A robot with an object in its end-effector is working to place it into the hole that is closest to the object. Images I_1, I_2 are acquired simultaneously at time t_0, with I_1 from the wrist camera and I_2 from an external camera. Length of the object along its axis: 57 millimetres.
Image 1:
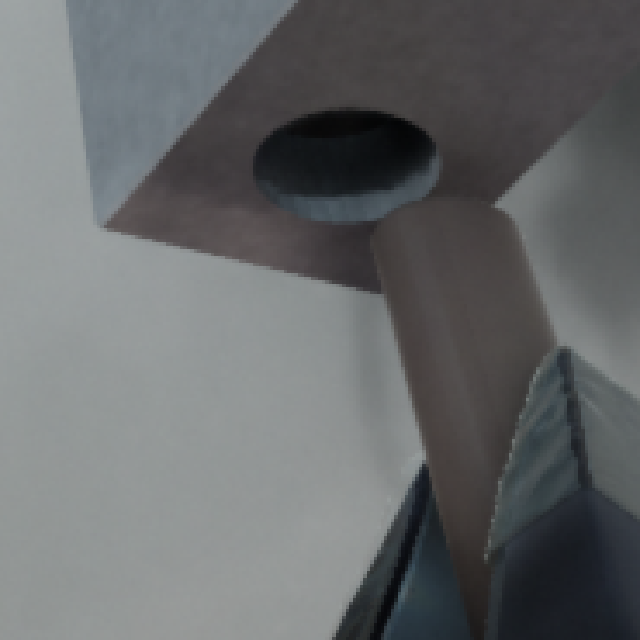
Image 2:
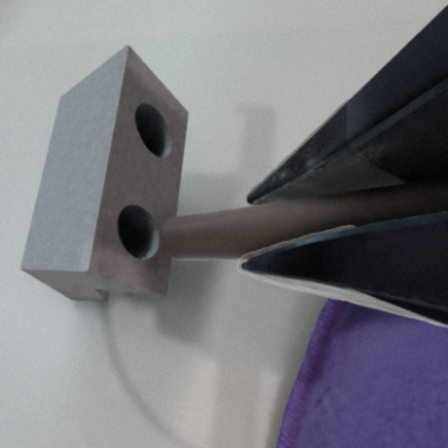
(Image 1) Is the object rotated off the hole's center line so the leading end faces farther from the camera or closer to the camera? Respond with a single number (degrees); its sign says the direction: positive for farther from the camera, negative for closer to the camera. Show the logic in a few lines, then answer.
If it were straight, the object would be seen about 56° from end-on
It's seen about 55° from end-on
Its rear end leans 56 - 55 = 1° closer to the camera, so its leading end points farther from the camera
Answer: 1

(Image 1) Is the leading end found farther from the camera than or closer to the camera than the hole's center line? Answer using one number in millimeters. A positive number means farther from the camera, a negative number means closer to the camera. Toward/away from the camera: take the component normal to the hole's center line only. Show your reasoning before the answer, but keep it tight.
Image 1: leading end at (446, 237), hole at (349, 168)
Image 2: leading end at (176, 239), hole at (139, 232)
Let g be the gap along the axis, d the offset away from image 1's camera, and s the offset to the right in image 1
s ≈ 6.8 mm
In image 1 it looks 8.7 mm out along the axis: 0.79 g + 0.61 d - 0.02 s = 8.7
In image 2 it looks 3.0 mm across the axis (down is positive): 0.9 d - 0.44 s = 3.0
Solving: g = 6.0 mm, d = 6.7 mm
Answer: 6.7

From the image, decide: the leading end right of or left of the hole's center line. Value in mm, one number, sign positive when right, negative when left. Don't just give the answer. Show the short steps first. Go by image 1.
Leading end at (446, 237), hole at (349, 168)
Gap along the axis ≈ 6.0 mm
Pushed straight in, it lands at (430, 187)
Its miss has a component of 72.2 px right
Scale that way ≈ 10.64 px/mm
Offset = 72.2 / 10.64 = 6.8 mm
Answer: 6.8

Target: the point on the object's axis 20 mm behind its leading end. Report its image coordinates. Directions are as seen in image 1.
(503, 424)

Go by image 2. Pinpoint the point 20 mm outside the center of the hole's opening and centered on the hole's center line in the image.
(209, 225)

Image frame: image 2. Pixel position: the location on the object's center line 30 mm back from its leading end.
(305, 229)

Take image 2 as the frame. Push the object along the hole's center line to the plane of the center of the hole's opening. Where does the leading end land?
(158, 240)

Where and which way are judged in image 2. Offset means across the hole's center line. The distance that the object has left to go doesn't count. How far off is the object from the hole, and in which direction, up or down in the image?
2.8 mm down

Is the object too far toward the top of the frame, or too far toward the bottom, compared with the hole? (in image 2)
Too far toward the bottom
